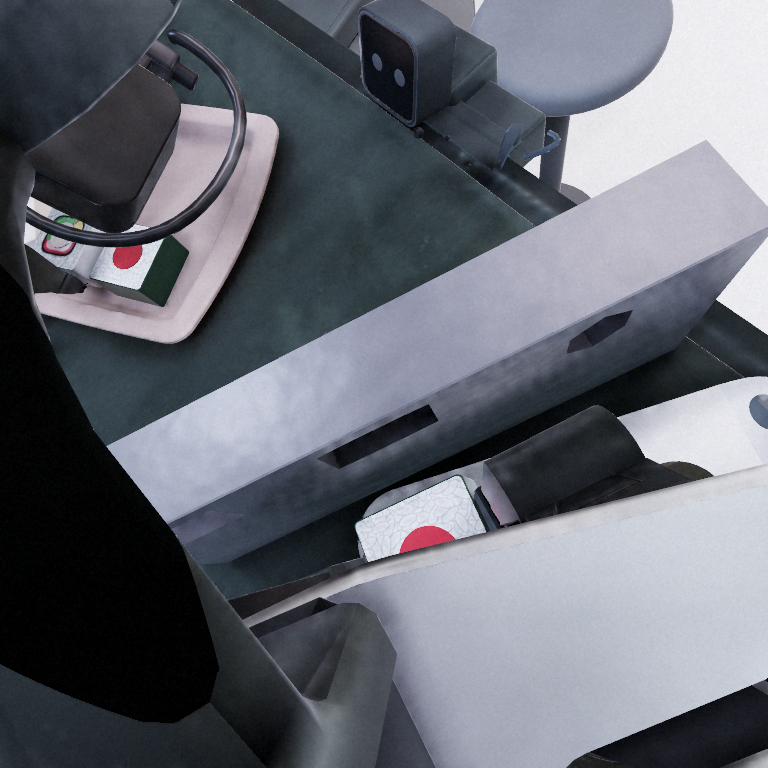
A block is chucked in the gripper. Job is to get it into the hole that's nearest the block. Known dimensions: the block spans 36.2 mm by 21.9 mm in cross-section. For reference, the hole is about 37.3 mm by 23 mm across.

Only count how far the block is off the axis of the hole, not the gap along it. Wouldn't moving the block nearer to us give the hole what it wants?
Yes
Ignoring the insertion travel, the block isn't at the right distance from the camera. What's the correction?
Bring it closer to the camera.
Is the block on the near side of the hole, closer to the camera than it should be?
No
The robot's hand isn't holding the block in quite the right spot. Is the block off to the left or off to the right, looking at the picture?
It's off to the right.
